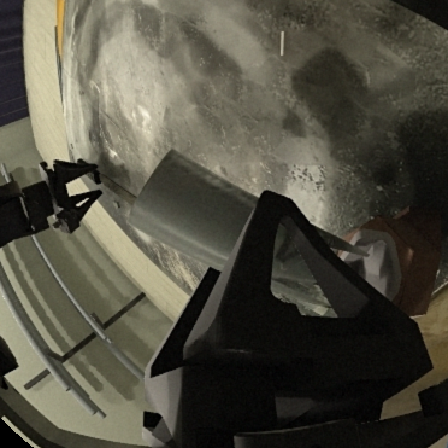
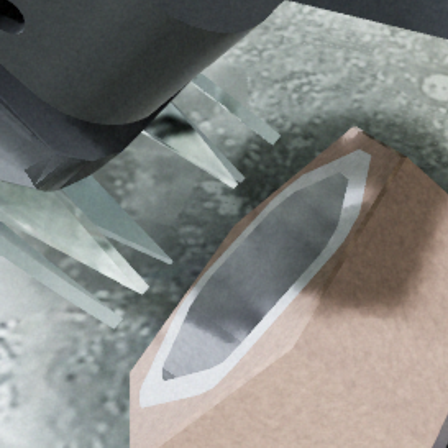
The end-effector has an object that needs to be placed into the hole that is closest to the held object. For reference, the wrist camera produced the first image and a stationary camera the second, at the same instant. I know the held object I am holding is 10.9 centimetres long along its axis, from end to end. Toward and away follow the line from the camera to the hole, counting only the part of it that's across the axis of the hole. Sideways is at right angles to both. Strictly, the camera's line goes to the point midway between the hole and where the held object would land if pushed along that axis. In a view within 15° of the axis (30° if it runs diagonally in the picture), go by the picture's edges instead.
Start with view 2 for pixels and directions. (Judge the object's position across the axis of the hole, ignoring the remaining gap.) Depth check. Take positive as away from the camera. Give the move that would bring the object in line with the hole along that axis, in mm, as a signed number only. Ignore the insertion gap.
+4.4

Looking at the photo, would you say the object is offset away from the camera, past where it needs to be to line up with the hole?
No

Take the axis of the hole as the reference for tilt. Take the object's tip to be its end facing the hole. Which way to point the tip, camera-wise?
Away from the camera.

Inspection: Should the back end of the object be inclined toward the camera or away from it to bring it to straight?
The back end should be inclined 11° toward the camera.

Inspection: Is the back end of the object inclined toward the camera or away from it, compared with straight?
The back end is inclined 11° away from the camera.
